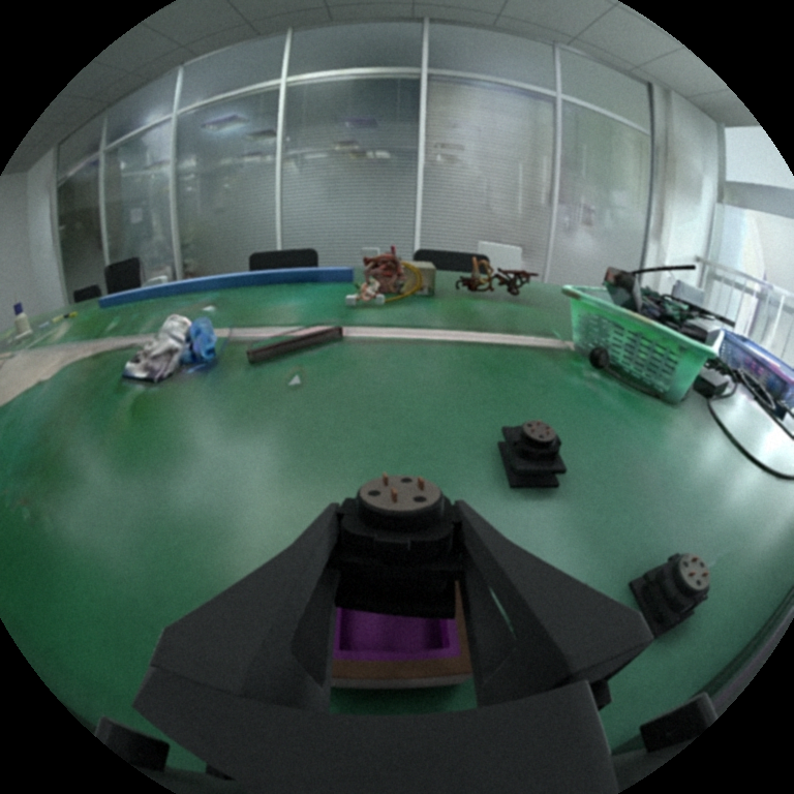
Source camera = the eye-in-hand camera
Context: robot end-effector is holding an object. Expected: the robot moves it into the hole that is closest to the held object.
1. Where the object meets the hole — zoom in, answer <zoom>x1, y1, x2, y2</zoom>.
<zoom>280, 340, 600, 660</zoom>
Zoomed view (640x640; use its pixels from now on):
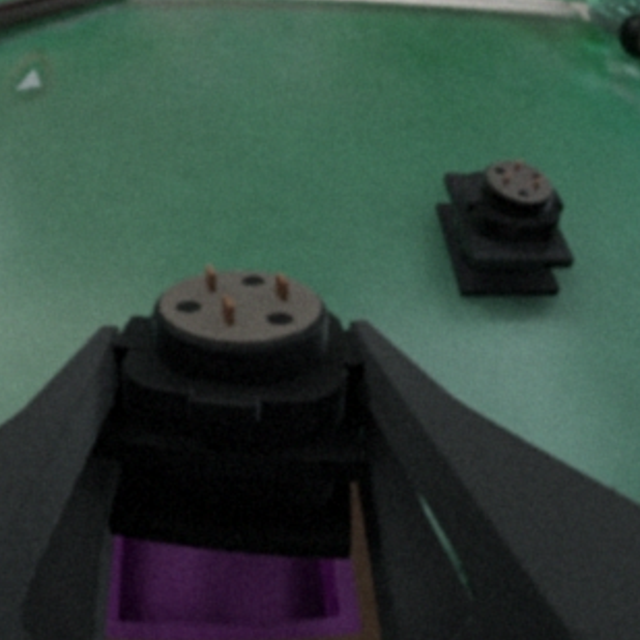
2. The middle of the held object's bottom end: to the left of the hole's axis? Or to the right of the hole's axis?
Right
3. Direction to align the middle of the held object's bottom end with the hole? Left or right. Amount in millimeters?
Left, 2.4 mm
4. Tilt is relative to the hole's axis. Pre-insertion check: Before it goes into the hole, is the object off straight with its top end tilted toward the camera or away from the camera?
Its top end is tilted 21.7° away from the camera.
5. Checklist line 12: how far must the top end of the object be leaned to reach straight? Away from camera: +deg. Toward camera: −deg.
-21.7°
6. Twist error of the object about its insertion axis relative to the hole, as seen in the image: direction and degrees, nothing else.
clockwise 10.4°
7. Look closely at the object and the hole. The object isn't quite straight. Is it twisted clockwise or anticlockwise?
clockwise
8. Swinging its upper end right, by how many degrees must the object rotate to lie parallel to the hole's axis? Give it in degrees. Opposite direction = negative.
2.9
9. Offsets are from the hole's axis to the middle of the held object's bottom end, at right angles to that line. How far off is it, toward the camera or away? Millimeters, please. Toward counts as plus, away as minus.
-3.7 mm
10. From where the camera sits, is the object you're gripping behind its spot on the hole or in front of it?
Behind
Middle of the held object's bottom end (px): (237, 467)
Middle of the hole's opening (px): (221, 518)
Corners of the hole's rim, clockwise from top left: (122, 424), (314, 423), (340, 616), (107, 620)
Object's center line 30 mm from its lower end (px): (239, 332)
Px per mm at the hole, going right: 4.9
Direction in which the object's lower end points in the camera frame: [-0.01, 0.99, 0.16]
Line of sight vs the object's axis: 48.7°
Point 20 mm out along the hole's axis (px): (223, 478)
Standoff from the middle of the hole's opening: 17.7 mm
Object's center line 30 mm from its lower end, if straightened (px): (246, 379)
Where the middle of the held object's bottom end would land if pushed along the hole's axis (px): (234, 504)
